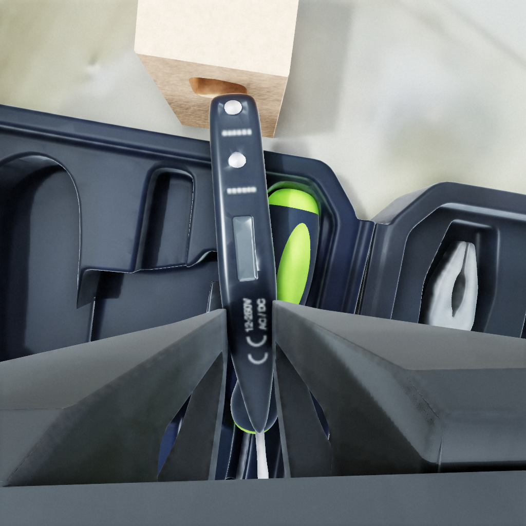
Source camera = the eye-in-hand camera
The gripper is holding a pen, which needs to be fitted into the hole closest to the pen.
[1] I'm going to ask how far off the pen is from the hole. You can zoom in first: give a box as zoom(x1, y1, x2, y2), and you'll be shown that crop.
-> zoom(80, 0, 380, 300)
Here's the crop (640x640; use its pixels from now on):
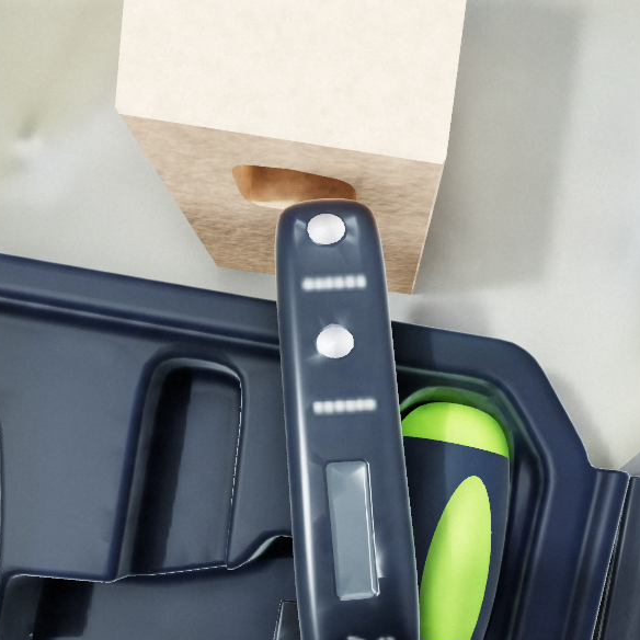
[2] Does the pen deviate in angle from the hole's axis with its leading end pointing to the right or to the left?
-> Left
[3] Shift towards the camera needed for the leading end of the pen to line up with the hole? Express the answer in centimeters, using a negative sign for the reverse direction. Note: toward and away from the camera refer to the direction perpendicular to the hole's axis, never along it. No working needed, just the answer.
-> -0.5
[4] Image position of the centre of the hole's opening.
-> (296,192)
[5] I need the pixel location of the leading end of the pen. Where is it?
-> (325,206)
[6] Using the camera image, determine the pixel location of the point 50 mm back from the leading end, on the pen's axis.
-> (355,561)
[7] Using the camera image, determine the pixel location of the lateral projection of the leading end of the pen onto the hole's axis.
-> (294,214)
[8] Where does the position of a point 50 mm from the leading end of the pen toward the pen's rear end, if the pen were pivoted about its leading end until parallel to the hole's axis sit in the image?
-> (285,559)
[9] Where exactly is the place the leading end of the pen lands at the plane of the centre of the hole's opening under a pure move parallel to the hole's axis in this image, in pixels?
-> (327,183)
